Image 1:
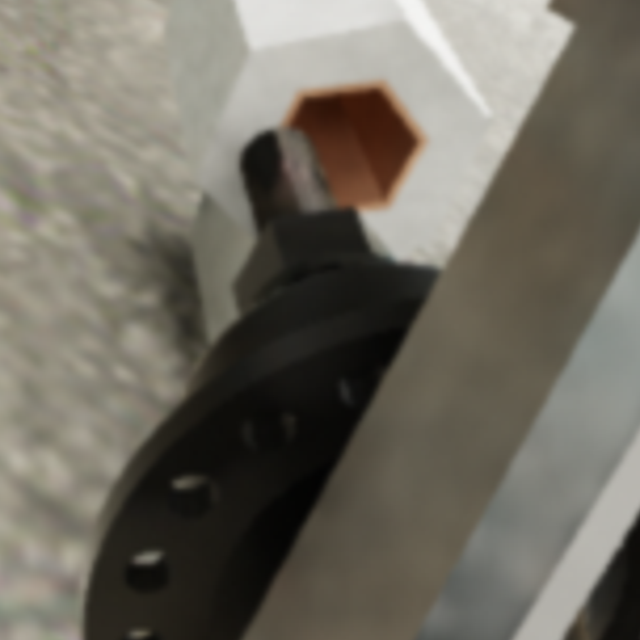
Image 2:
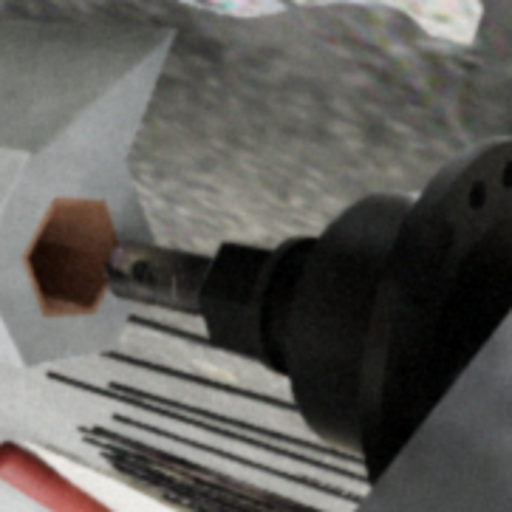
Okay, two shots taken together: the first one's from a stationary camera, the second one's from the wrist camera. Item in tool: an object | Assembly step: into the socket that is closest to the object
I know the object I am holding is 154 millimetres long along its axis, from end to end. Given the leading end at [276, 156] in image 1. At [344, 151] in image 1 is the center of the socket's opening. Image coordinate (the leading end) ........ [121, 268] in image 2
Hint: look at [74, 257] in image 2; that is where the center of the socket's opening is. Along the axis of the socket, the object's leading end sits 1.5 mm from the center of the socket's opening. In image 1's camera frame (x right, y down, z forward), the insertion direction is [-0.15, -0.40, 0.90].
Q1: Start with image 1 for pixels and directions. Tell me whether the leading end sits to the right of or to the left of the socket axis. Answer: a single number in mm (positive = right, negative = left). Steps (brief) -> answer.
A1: Leading end at [276, 156], socket at [344, 151]
Gap along the axis ≈ 1.5 mm
Pushed straight in, it lands at [274, 149]
Its miss has a component of 65.9 px left
Scale that way ≈ 10.12 px/mm
Offset = 65.9 / 10.12 = 6.5 mm
Answer: -6.5
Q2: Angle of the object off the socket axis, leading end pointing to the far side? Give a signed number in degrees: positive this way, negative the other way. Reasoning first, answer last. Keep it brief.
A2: Leading end at [276, 156]
30 mm back along its center line: [340, 348]
If it were straight, that would be at [336, 347]
The difference has a component of 2.9 px to the far side
At about 10.16 px/mm, that's 2.9 / 10.16 = 0.3 mm
Its back end leans asin(0.3 / 30) = 1° that way, so its leading end points to the near side
Answer: -1
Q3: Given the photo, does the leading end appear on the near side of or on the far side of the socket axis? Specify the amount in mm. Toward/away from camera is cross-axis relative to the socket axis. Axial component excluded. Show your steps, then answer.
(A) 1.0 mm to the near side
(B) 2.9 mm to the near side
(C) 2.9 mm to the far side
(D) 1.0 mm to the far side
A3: Image 1: leading end at [276, 156], socket at [344, 151]
Image 2: leading end at [121, 268], socket at [74, 257]
Let g be the gap along the axis, d the offset away from image 1's camera, and s the offset to the right in image 1
s ≈ -6.5 mm
In image 1 it looks -1.9 mm out along the axis: 0.53 g + 0.85 d + 0.04 s = -1.9
In image 2 it looks 6.2 mm out along the axis: 0.69 g - 0.29 d - 0.66 s = 6.2
Solving: g = 1.6 mm, d = -2.9 mm
Answer: B
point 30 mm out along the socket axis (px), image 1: [418, 336]
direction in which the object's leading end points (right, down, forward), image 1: [-0.17, -0.40, 0.90]
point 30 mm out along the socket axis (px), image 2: [259, 298]
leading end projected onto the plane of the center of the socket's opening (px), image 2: [113, 266]
